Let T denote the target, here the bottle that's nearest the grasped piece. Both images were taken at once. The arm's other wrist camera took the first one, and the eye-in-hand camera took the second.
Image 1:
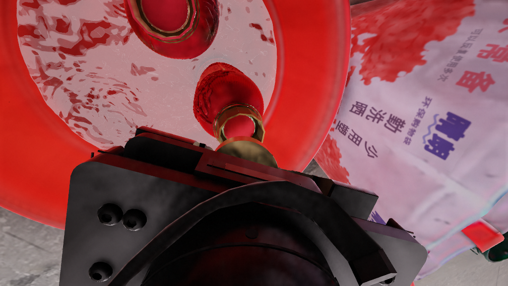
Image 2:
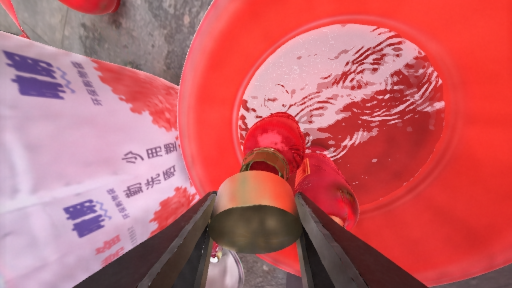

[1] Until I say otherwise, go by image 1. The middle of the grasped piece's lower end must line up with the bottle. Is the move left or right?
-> right
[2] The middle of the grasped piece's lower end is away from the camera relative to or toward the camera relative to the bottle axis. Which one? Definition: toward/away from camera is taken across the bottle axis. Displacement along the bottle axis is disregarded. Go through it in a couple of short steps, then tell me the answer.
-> Image 1: leading end at (241, 166), bottle at (242, 135)
Image 2: leading end at (255, 197), bottle at (260, 181)
Let g be the gap along the axis, d the offset away from image 1's camera, and s the offset to the right in image 1
s ≈ -9.0 mm
In image 1 it looks 21.5 mm out along the axis: 0.47 g + 0.88 d + 0.04 s = 21.5
In image 2 it looks 11.0 mm out along the axis: 0.57 g - 0.51 d + 0.65 s = 11.0
Solving: g = 35.0 mm, d = 6.1 mm
Final answer: away
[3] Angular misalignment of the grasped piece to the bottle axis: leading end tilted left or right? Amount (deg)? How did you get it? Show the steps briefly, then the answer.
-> Leading end at (241, 166)
10 mm back along its center line: (242, 171)
If it were straight, that would be at (244, 174)
The difference has a component of 0.8 px left
At about 1.41 px/mm, that's 0.8 / 1.41 = 0.6 mm
Its rear end leans asin(0.6 / 10) = 3° that way, so its leading end points right
Final answer: right, 3°
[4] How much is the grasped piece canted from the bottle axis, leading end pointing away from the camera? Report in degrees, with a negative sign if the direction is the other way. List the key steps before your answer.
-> If it were straight, the grasped piece would be seen about 36° from end-on
It's seen about 17° from end-on
Its rear end leans 36 - 17 = 19° toward the camera, so its leading end points away from the camera
Final answer: 19
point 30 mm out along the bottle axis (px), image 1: (249, 152)
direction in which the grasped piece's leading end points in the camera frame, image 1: [-0.07, -0.19, 0.98]
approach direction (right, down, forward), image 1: [-0.23, -0.46, 0.86]
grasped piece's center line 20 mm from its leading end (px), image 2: (255, 229)
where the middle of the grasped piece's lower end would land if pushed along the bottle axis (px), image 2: (265, 171)
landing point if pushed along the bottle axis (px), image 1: (234, 144)
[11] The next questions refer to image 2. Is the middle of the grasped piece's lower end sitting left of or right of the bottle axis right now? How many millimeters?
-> right, 0.7 mm
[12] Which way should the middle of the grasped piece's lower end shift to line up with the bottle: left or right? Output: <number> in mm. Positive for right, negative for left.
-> -0.7
